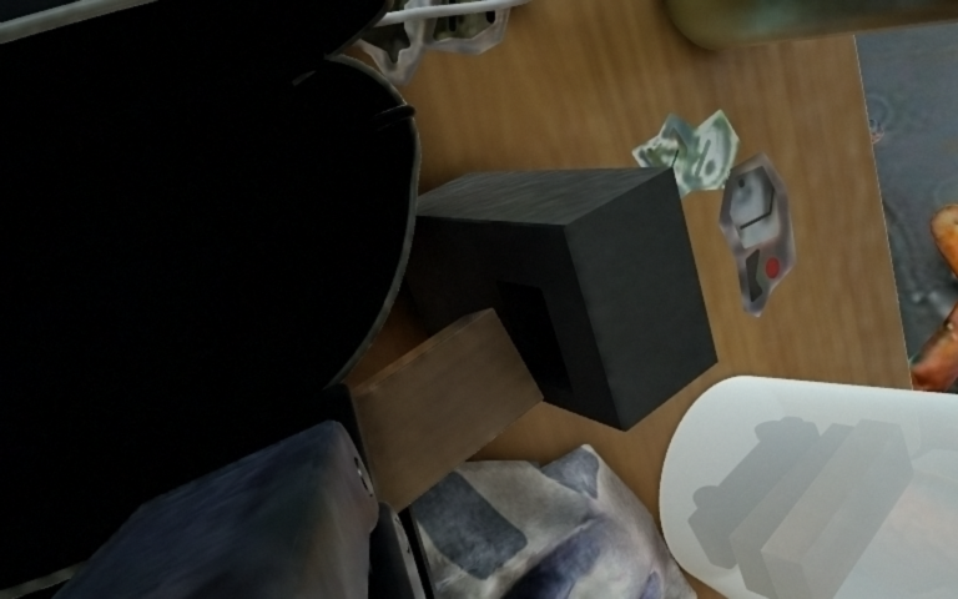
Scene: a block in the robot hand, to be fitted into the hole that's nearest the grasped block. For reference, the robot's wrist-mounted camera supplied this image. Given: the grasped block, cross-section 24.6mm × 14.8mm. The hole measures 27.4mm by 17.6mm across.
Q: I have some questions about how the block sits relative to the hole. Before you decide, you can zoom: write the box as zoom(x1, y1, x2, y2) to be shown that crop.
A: zoom(280, 170, 610, 500)
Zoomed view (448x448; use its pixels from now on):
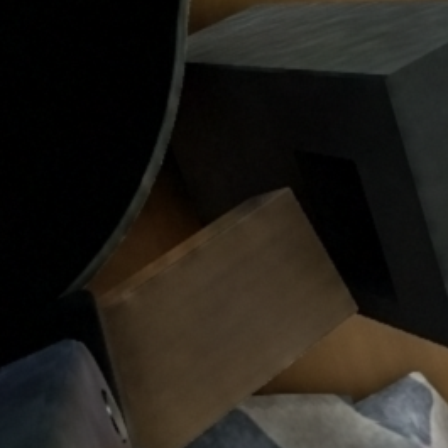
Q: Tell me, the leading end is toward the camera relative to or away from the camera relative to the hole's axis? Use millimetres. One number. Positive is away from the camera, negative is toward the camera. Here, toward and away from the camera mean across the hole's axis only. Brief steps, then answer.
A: Leading end at (304, 251), hole at (345, 225)
Gap along the axis ≈ 6.9 mm
Pushed straight in, it lands at (334, 233)
Its miss has a component of 13.5 px away from the camera
Scale that way ≈ 2.74 px/mm
Offset = 13.5 / 2.74 = 4.9 mm
Final answer: 4.9
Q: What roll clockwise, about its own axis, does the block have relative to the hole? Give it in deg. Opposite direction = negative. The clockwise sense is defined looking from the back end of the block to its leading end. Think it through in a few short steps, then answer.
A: Across its leading end, its midline runs from (269, 191) to (338, 311)
Matched to the hole, that would run from (280, 190) to (327, 309)
So it's rolled about 16° counterclockwise
Final answer: -16
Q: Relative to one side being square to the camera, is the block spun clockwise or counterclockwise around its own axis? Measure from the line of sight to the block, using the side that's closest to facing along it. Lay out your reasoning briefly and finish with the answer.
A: Across its leading end, its midline runs from (269, 191) to (338, 311)
Square to the camera, that would run from (263, 194) to (345, 309)
So it's rolled about 13° clockwise
Final answer: Clockwise
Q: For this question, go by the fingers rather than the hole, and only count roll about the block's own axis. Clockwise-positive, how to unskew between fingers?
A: +27°
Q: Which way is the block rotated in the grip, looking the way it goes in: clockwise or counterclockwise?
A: counterclockwise
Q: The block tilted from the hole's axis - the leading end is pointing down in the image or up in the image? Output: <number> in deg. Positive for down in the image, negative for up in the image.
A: -3
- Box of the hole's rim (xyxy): [292, 149, 399, 303]
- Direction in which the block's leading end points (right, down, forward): [0.74, -0.48, 0.47]
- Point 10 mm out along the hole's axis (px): (301, 252)
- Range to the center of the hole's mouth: 17.7 cm
